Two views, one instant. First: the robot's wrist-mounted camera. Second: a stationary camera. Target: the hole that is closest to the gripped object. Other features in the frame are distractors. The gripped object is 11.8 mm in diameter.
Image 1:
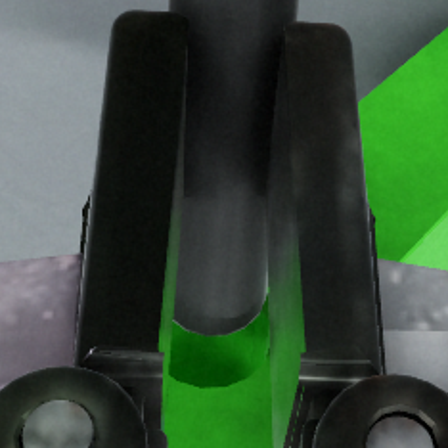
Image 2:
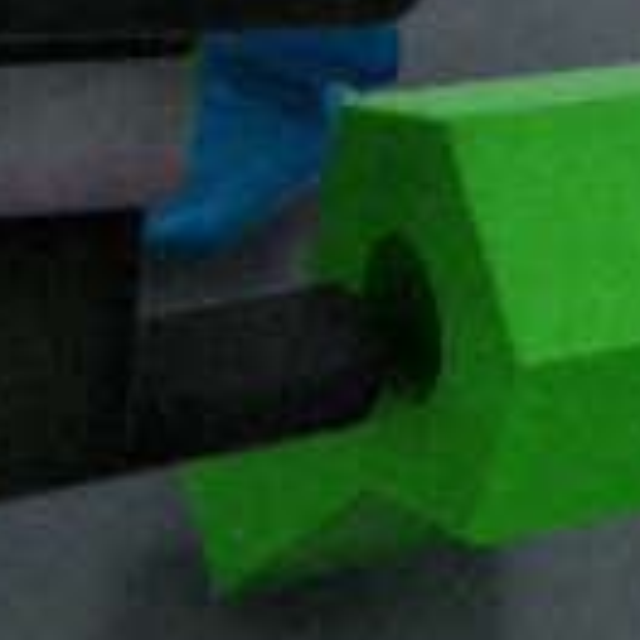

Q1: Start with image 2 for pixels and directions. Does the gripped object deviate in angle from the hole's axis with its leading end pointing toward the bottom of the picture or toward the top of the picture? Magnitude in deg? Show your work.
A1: Leading end at (359, 349)
10 mm back along its center line: (243, 372)
If it were straight, that would be at (242, 370)
The difference has a component of 2.3 px toward the bottom of the picture
At about 12.95 px/mm, that's 2.3 / 12.95 = 0.2 mm
Its tail end leans asin(0.2 / 10) = 1° that way, so its leading end points toward the top of the picture
So: up, 1°
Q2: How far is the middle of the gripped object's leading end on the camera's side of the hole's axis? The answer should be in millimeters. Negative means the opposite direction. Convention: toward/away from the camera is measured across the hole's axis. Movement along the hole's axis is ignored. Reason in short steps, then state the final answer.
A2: Image 2: leading end at (359, 349), hole at (400, 319)
Image 1: leading end at (212, 299), hole at (209, 334)
Let g be the gap along the axis, d the offset away from image 2's camera, and s the offset downward in image 2
s ≈ 1.8 mm
In image 2 it looks 3.6 mm out along the axis: 0.91 g + 0.42 d = 3.6
In image 1 it looks 0.0 mm across the axis (right is positive): 0.79 d - 0.61 s = 0.0
Solving: g = 3.3 mm, d = 1.4 mm
So: -1.4
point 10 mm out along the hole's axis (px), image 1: (214, 278)
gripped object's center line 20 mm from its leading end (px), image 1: (221, 178)
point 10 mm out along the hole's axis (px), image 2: (284, 339)
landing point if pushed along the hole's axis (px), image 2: (397, 342)
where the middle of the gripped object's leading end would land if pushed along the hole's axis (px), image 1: (210, 317)
